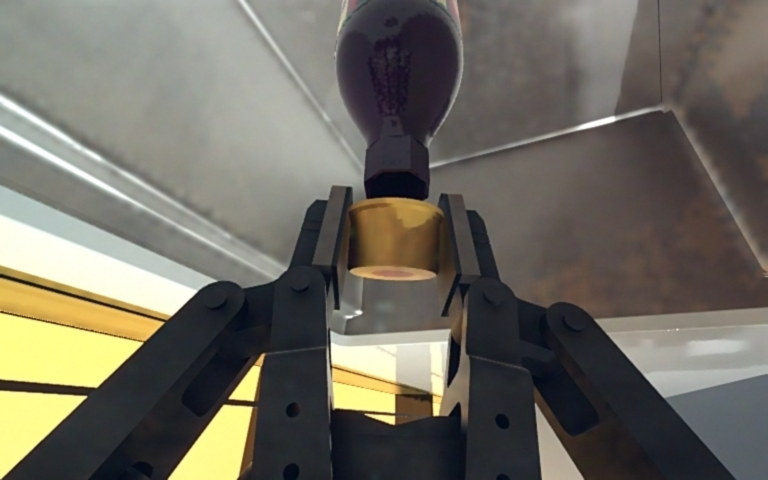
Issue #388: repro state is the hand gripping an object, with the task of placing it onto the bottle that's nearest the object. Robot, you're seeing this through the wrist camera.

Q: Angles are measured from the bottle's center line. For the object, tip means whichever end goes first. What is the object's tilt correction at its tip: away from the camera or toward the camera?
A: The tip needs 14° away from the camera.
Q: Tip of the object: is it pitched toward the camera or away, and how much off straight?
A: Toward, 14°
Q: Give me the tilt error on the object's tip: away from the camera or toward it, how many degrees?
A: Toward the camera, 14°
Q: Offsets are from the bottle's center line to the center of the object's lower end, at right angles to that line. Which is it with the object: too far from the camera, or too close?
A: Too close to the camera, 6 mm.
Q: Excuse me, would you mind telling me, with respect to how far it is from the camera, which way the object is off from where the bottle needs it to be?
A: Too near the camera
